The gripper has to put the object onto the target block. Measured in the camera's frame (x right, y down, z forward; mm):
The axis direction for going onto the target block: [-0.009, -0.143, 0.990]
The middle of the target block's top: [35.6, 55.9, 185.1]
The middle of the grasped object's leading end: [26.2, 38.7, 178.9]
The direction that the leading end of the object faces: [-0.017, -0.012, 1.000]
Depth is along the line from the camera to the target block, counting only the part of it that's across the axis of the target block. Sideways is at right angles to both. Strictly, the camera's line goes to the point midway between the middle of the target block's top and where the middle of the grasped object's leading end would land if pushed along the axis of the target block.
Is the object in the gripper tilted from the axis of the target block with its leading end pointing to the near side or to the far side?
far side
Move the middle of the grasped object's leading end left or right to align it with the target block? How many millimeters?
1.3 mm right
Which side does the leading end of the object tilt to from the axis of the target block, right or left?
left
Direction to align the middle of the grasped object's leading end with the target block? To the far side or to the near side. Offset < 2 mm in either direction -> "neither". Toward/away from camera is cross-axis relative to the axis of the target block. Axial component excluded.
far side
